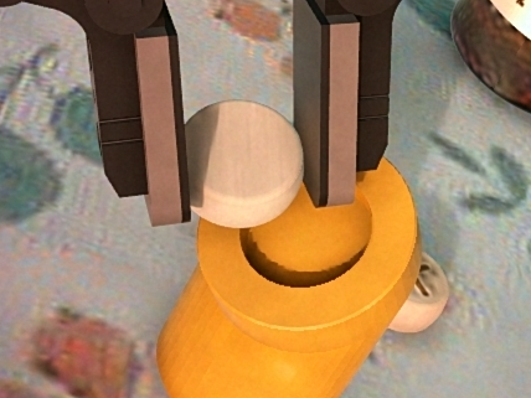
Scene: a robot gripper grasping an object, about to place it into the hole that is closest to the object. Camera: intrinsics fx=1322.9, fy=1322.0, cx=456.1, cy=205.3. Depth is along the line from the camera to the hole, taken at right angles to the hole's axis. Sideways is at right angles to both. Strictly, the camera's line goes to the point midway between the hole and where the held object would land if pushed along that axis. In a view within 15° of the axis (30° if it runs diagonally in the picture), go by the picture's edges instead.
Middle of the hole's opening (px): (306, 227)
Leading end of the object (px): (237, 177)
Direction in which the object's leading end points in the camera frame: [-0.21, 0.51, 0.84]
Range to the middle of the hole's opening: 25.4 cm
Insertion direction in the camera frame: [0.07, 0.49, 0.87]
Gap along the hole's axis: 5.6 mm
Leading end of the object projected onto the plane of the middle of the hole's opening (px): (243, 192)
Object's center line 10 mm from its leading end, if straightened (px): (225, 149)
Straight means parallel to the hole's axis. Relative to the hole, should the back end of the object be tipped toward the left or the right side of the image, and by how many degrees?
Toward the left side, 15 degrees
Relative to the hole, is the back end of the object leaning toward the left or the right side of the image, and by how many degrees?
Toward the right side, 15 degrees
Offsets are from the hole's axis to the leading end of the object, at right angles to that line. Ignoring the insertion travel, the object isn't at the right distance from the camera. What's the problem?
It's too far from the camera.
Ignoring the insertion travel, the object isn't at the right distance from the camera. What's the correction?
Bring it closer to the camera.
